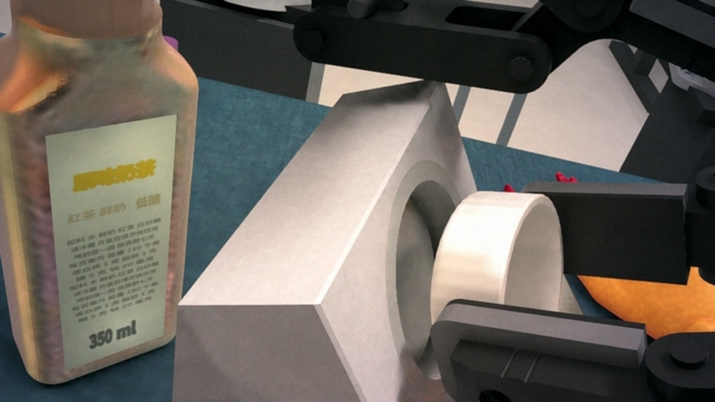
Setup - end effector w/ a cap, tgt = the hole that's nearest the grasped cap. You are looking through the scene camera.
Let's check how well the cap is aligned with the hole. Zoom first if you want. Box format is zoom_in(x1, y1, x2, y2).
zoom_in(330, 22, 710, 402)
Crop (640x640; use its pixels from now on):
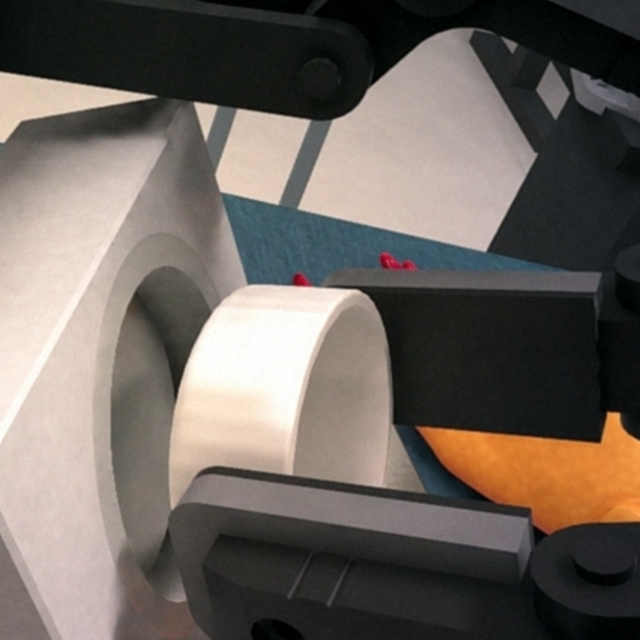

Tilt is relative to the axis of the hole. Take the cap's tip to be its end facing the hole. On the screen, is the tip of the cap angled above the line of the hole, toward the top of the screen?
Yes

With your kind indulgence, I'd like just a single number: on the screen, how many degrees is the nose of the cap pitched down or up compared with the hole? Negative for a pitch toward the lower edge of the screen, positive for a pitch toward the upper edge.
+9.3°

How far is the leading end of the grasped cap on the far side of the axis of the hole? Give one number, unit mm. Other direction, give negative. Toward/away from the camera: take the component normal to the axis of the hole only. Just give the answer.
4.1

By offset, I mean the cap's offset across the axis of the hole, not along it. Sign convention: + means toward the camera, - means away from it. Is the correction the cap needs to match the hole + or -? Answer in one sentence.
The correction is +.

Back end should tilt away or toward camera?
away

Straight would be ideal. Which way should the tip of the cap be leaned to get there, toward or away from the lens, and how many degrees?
Toward the lens, 4.5°
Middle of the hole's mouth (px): [180, 430]
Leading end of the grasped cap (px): [233, 432]
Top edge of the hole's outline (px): [174, 265]
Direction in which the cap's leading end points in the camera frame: [-0.83, -0.08, 0.55]
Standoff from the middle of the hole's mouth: 5.9 mm
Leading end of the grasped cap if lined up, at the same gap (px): [222, 429]
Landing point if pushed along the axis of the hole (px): [192, 433]
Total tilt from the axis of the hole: 10.3°
